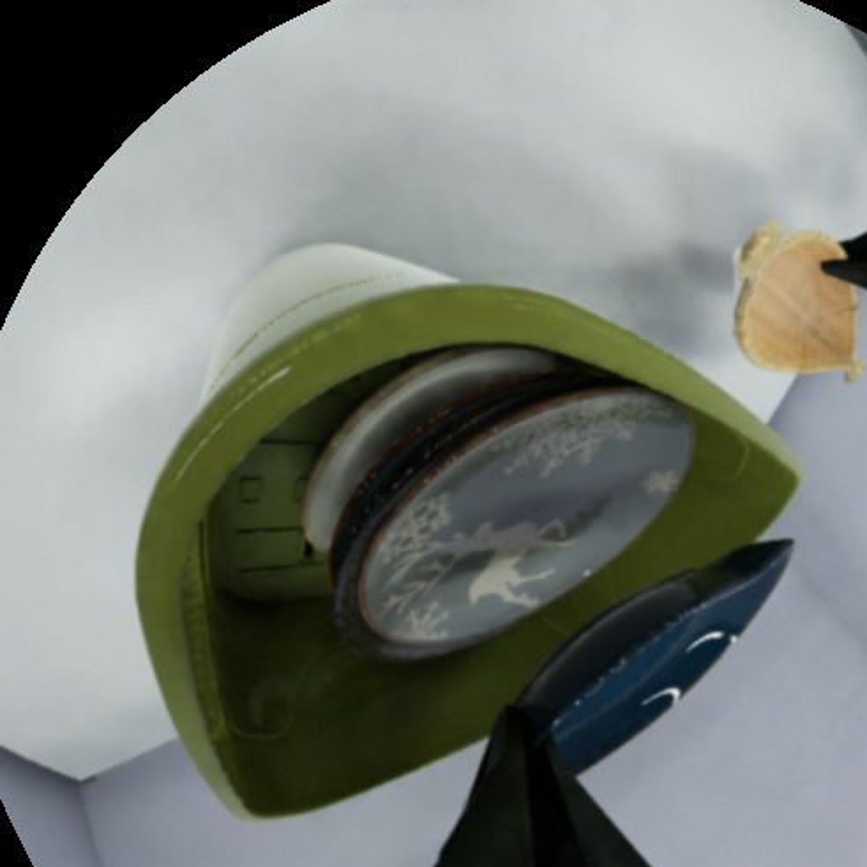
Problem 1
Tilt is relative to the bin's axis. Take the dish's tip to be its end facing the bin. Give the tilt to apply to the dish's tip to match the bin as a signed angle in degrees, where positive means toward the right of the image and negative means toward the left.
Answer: +4°

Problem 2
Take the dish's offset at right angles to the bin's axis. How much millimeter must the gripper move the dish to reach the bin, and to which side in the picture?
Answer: 2 mm to the right

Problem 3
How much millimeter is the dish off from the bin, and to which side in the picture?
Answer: 2 mm to the left

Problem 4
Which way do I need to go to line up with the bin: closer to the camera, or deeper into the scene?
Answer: Deeper into the scene.

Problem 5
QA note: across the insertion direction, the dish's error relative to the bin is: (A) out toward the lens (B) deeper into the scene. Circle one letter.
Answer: A

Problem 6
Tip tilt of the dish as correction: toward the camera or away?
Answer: As correction, the tip should be tilted 8° toward the camera.

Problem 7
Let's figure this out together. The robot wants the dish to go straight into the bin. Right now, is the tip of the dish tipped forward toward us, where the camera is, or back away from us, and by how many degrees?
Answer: Back away from us, 8 degrees.
